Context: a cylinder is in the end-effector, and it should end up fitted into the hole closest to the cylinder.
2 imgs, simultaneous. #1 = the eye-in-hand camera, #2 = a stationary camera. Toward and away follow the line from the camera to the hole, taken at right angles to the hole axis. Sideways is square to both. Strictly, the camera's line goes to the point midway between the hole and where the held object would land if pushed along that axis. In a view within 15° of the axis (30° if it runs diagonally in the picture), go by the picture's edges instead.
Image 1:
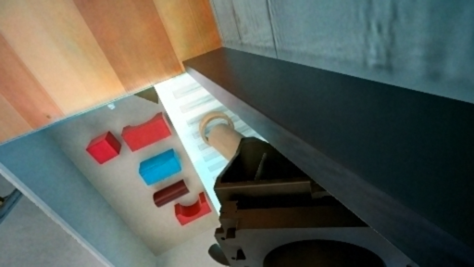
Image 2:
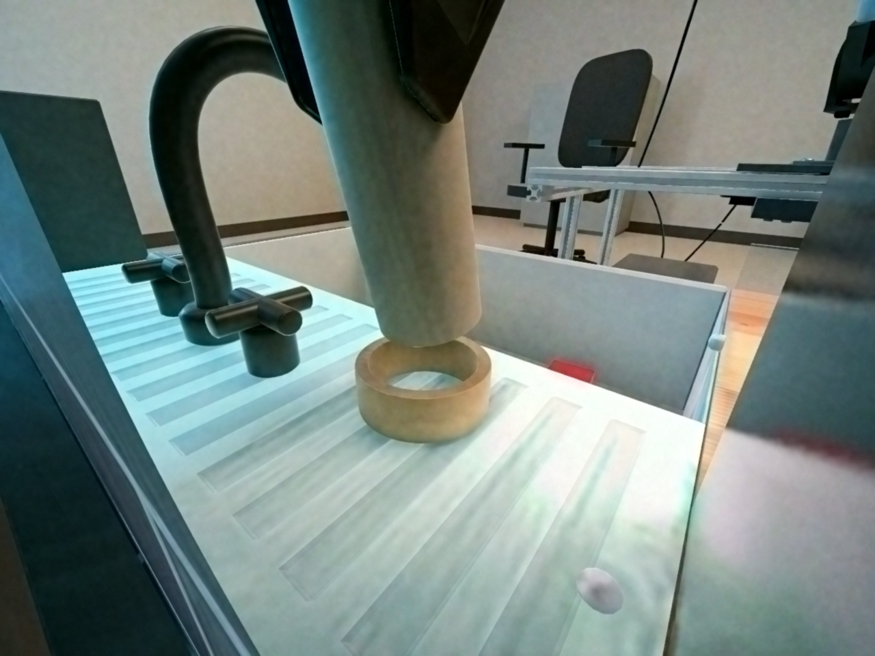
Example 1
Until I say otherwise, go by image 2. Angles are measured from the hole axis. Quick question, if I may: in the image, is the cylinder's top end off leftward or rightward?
It is off 9.4° leftward.
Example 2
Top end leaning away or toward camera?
toward
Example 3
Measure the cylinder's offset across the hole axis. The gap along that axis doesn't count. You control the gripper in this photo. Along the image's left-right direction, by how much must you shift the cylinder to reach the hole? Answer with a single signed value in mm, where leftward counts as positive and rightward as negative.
+1.9 mm
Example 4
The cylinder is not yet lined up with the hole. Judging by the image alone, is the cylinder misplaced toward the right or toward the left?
Toward the right
